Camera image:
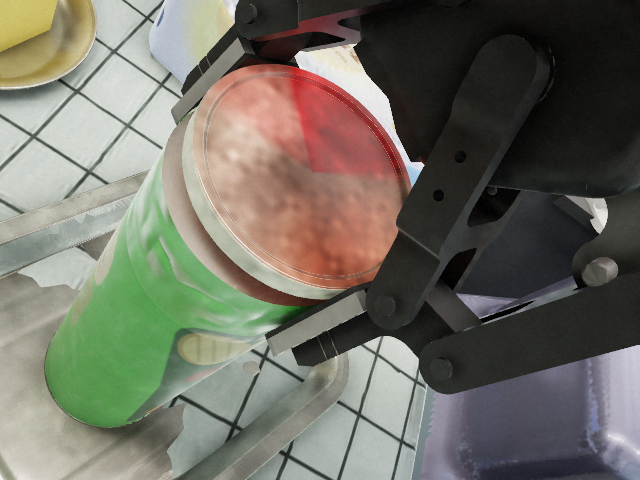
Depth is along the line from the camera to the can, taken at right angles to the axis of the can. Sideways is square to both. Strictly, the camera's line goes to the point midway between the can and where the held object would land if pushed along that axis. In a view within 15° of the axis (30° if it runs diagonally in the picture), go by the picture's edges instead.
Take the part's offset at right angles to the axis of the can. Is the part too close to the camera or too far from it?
Too far

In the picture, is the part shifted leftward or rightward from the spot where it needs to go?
It's shifted rightward.

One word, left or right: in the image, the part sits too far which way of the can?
right
